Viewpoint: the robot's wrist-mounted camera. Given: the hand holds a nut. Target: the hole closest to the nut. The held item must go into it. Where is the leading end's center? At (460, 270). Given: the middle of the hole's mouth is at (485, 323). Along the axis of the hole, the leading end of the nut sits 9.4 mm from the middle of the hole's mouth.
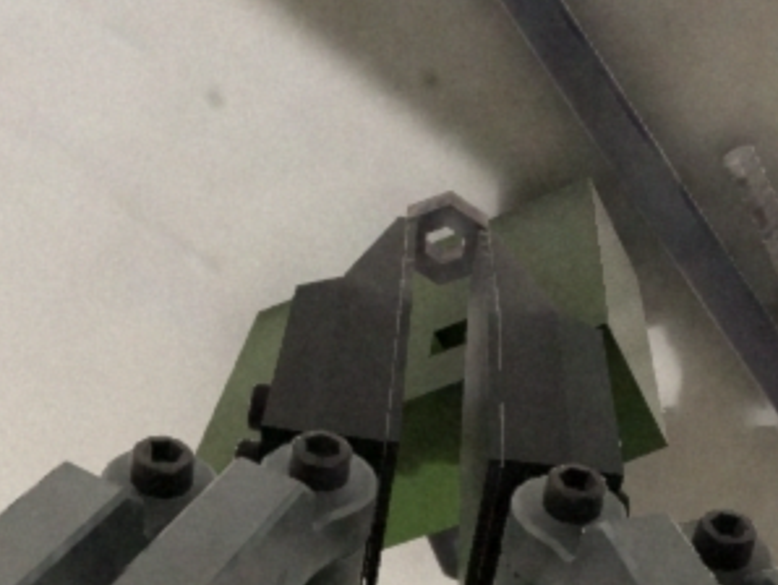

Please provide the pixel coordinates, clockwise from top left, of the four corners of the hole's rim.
(433, 331), (540, 288), (540, 313), (429, 357)
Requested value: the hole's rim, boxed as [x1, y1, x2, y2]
[429, 288, 540, 357]
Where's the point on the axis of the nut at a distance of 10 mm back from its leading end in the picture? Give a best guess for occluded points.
(430, 209)
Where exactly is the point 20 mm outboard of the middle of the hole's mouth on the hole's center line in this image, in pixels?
(421, 199)
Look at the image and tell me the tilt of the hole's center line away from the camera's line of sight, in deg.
67°
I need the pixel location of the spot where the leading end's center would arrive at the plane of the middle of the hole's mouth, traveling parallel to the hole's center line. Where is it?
(490, 328)
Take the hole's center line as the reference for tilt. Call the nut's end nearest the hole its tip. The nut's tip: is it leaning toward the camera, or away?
away
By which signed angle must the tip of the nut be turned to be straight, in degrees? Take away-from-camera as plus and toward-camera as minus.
-7°
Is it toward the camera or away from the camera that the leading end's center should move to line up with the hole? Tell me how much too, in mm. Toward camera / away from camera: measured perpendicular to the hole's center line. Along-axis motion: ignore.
Away, 2.5 mm
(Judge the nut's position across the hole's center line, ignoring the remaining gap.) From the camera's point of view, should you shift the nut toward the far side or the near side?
The far side
